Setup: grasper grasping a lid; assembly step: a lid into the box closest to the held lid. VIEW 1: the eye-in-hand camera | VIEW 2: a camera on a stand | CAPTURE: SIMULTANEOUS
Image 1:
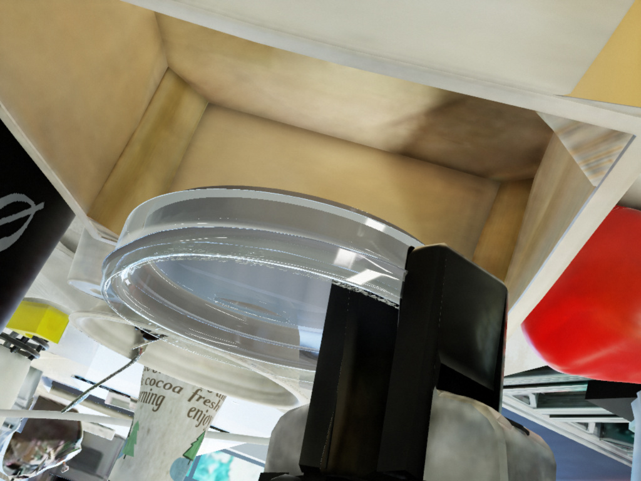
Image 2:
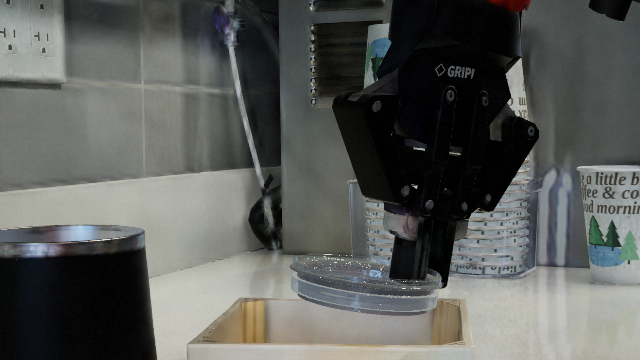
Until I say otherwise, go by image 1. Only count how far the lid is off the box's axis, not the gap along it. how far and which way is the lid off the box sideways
11 mm right

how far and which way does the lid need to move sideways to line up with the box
11 mm left

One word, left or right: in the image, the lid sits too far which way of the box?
right

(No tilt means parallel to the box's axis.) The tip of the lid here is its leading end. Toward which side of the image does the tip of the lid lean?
Left

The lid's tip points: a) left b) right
a

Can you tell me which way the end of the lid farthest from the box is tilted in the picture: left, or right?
Right

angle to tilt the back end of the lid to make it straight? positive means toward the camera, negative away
-2°
